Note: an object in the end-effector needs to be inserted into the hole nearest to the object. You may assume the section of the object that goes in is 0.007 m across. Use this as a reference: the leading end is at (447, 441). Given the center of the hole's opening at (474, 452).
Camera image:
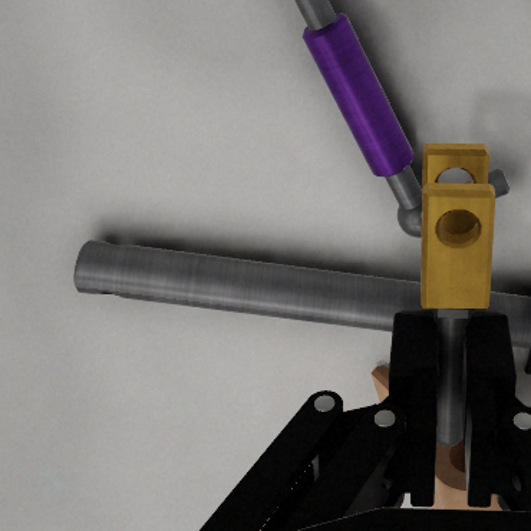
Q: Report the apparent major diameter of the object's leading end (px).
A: 29 px

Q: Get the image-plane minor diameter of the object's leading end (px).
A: 22 px

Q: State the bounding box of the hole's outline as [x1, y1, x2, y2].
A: [449, 432, 498, 473]

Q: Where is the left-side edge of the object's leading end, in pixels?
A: (433, 442)

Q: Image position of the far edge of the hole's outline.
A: (468, 433)

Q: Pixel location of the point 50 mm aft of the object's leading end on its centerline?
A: (455, 228)

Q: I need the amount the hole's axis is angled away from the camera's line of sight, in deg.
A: 42°

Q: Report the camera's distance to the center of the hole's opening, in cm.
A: 21.0 cm

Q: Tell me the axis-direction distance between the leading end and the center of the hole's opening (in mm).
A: 14.9 mm

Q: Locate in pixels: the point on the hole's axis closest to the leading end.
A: (461, 402)

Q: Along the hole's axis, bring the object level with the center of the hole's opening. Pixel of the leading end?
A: (461, 492)

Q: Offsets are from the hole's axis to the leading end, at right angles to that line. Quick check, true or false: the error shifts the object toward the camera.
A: True

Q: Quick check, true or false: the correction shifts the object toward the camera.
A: False

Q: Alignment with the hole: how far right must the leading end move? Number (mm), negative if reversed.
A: 4.8

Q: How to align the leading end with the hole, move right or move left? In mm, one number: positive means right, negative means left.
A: 4.8

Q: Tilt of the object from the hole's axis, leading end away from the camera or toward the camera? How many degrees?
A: 0°
